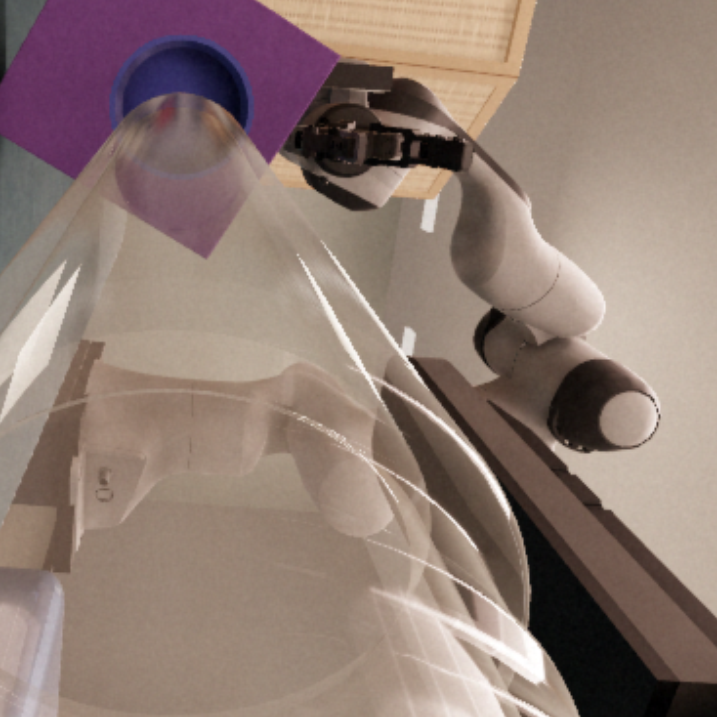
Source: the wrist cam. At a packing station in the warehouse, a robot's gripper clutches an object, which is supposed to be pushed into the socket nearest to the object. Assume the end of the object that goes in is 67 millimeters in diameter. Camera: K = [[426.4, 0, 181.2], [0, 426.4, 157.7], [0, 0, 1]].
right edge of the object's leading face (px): (248, 161)
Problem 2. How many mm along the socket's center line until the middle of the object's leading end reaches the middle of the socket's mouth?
Hard to tell when looking along the axis: roughly 5 to 28 mm. A look from the side would settle it.
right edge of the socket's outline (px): (248, 108)
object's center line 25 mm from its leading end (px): (179, 176)
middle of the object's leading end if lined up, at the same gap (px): (181, 109)
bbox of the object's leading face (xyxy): [111, 92, 247, 224]
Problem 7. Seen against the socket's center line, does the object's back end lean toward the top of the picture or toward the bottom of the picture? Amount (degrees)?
8° down
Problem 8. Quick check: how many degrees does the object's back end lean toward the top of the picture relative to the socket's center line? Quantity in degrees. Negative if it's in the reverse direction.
-8
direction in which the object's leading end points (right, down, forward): [0.00, -0.26, 0.97]
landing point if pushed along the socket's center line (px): (179, 157)
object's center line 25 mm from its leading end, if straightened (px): (179, 169)
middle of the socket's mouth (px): (181, 108)
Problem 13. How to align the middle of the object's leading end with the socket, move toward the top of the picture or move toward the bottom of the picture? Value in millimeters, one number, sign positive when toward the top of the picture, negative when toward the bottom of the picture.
+25.1
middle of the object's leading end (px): (179, 161)
